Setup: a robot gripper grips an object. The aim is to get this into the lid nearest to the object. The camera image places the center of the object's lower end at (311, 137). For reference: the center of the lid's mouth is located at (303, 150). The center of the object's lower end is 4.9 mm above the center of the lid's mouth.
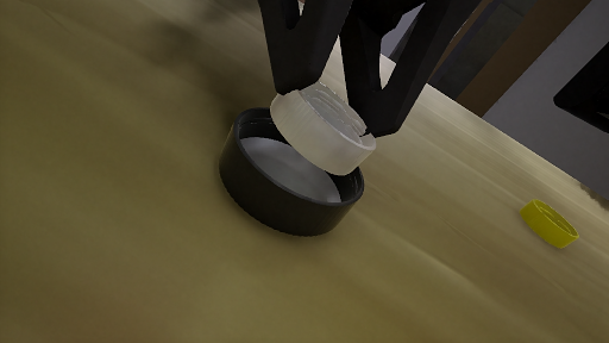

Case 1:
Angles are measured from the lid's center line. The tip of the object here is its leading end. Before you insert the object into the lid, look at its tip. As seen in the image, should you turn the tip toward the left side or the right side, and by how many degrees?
The right side, 9 degrees

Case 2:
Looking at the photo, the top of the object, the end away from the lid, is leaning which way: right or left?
right

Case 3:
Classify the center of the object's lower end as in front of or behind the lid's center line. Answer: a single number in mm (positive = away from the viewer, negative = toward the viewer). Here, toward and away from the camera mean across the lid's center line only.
0

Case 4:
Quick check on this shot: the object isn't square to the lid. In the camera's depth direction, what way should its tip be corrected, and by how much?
Away from the camera, 4°

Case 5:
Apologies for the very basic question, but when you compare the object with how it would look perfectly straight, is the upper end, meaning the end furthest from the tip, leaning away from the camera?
Yes
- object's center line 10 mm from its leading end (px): (334, 112)
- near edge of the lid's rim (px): (282, 185)
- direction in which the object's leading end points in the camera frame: [-0.61, 0.65, 0.44]
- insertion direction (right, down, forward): [-0.47, 0.72, 0.52]
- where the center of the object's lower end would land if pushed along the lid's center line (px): (303, 150)
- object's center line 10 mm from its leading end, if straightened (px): (329, 109)
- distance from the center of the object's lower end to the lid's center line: 0 mm
